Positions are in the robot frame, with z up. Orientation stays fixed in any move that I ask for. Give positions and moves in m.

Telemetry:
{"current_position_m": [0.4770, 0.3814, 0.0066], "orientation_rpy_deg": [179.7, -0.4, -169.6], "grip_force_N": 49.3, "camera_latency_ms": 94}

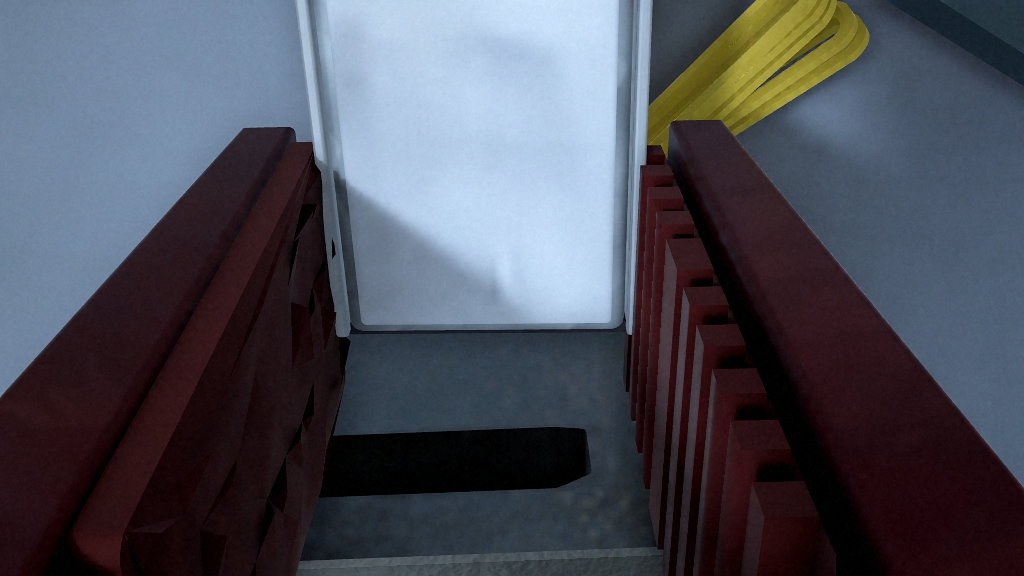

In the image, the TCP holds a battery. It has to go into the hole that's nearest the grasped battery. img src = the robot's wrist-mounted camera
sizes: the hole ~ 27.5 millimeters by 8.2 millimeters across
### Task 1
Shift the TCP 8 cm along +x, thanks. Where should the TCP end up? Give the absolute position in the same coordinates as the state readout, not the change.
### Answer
[0.5570, 0.3814, 0.0066]
